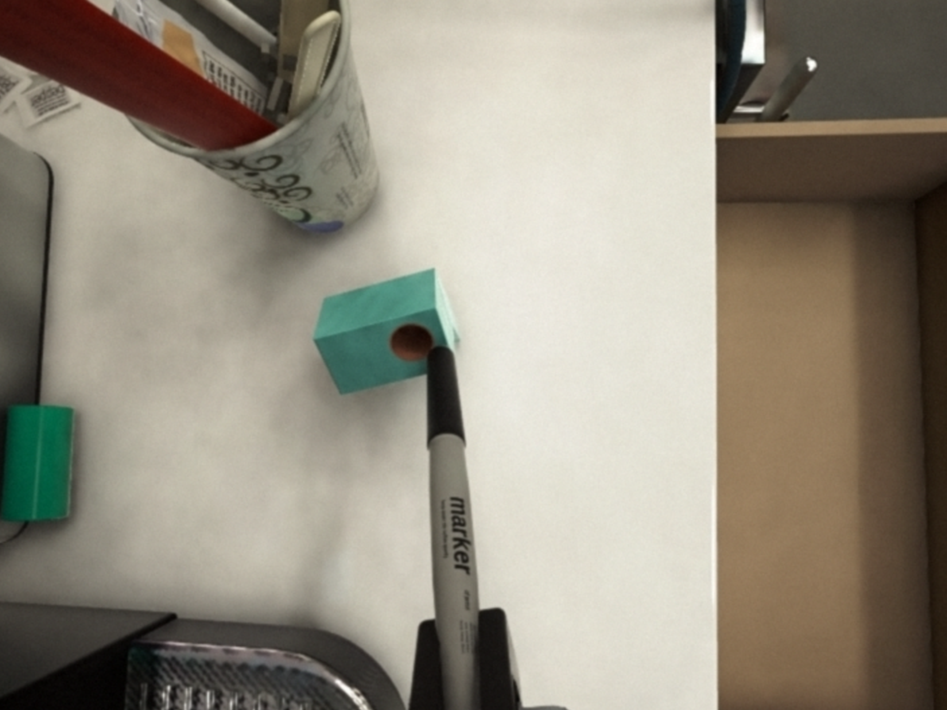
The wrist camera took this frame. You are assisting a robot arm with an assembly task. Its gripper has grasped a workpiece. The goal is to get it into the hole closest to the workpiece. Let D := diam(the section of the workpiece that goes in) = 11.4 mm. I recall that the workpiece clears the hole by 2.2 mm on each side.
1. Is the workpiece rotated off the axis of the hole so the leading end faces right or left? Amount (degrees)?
1° left

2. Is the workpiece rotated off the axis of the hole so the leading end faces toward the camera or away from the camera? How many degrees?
1° toward

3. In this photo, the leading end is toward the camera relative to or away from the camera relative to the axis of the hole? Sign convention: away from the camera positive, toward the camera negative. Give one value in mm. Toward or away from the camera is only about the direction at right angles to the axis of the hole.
4

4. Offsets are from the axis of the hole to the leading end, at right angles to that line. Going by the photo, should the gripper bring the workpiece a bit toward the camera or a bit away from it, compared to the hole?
A bit toward the camera, 4 mm.

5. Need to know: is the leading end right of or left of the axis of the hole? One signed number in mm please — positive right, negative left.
11

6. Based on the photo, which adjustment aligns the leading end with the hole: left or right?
Left

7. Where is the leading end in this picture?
(440, 353)

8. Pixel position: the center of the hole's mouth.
(411, 342)

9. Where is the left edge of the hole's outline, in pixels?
(391, 342)

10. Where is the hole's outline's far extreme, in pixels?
(412, 359)

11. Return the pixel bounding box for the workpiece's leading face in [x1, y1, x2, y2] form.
[427, 343, 453, 364]

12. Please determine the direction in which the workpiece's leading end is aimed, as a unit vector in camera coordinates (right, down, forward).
[-0.04, -0.62, 0.79]

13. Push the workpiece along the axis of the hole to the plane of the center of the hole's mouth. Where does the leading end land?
(440, 351)

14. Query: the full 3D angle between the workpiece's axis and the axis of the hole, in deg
1
